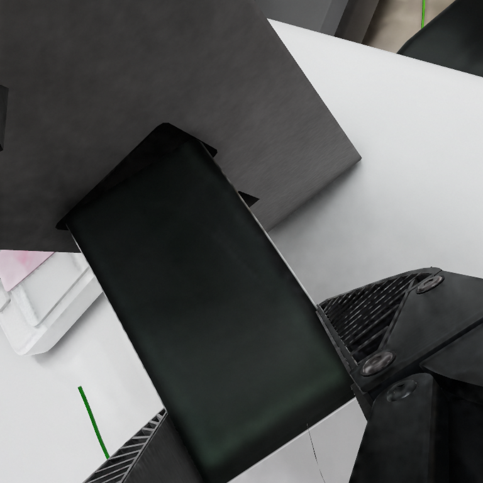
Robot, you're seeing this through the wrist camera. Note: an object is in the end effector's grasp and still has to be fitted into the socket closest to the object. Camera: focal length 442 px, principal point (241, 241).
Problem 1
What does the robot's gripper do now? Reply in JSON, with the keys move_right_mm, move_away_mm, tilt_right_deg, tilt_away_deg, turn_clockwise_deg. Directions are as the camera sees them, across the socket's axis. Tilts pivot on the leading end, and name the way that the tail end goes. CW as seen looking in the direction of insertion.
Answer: {"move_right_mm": 0.0, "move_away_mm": -3.0, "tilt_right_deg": 0, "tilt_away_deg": 0, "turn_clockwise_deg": -21}

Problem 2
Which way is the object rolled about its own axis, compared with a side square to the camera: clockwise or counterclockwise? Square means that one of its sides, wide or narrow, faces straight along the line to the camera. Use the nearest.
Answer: Counterclockwise

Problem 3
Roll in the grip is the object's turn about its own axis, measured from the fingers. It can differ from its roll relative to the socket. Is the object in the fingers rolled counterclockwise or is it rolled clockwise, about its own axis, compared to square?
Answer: Clockwise
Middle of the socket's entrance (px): (141, 187)
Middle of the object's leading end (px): (144, 193)
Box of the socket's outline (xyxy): [51, 120, 220, 236]
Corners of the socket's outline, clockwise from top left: (51, 228), (163, 120), (220, 151), (124, 236)
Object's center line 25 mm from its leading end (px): (181, 253)
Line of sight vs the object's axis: 62 degrees
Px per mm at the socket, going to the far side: 1.5
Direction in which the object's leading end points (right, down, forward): [-0.53, -0.80, 0.28]
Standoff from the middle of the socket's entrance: 1 mm
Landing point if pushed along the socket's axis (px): (143, 191)
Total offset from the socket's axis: 3 mm
